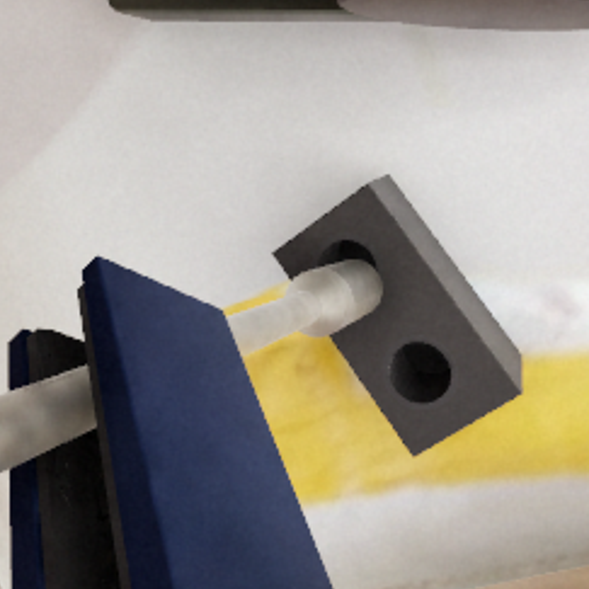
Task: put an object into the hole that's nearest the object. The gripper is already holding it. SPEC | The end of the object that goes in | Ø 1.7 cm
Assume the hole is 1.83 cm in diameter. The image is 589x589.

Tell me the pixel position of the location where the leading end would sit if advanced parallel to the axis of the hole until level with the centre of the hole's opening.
(357, 285)
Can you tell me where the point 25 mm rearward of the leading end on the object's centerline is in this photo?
(327, 298)
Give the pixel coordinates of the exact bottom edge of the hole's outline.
(346, 300)
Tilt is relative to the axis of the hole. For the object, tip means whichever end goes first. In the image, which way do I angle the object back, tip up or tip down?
Tip up
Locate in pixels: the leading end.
(355, 287)
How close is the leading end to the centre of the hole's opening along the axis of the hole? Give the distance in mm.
2.9 mm
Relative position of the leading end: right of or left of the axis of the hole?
Right
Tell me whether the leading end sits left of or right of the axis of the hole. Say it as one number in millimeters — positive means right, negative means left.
+3.3
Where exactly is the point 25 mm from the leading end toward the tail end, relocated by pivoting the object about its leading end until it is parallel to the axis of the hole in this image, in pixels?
(335, 307)
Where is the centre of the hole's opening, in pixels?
(346, 269)
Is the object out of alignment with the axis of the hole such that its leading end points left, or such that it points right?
Right
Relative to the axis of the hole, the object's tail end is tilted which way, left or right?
Left
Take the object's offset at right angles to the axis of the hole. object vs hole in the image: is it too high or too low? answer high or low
low
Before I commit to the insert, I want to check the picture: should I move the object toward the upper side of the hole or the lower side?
Move it toward the upper side in the picture.
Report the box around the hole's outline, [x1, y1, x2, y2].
[317, 239, 376, 299]
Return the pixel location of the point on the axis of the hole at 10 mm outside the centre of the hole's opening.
(338, 276)
